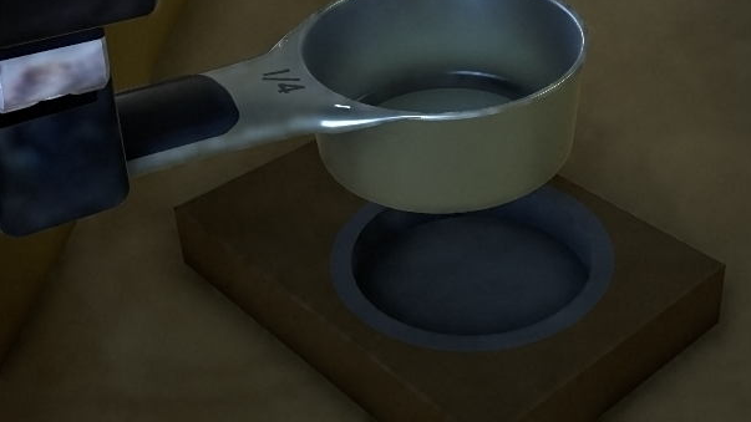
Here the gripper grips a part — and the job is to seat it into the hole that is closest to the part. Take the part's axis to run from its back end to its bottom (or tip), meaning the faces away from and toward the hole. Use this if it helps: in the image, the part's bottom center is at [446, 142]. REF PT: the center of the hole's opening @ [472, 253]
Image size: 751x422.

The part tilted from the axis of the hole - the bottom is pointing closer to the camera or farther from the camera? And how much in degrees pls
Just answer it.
0°
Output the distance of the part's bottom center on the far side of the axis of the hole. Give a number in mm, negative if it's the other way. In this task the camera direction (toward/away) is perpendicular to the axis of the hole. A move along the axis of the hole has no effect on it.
-7
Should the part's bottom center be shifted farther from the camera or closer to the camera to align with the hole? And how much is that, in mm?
farther, 7 mm
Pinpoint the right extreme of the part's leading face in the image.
[571, 138]
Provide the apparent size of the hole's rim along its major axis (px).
242 px
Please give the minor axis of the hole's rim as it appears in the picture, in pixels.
151 px
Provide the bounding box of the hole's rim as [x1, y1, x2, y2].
[351, 184, 593, 335]
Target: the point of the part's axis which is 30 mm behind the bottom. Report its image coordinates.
[441, 17]
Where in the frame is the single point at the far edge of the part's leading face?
[445, 79]
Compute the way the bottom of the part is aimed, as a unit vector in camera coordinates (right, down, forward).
[0.02, 0.83, 0.56]
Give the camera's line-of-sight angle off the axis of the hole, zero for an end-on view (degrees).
52°
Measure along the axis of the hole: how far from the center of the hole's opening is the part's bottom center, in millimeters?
36 mm
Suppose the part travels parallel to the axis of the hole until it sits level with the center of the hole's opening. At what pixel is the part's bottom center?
[451, 274]
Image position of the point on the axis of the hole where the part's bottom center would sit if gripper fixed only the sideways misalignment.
[468, 123]
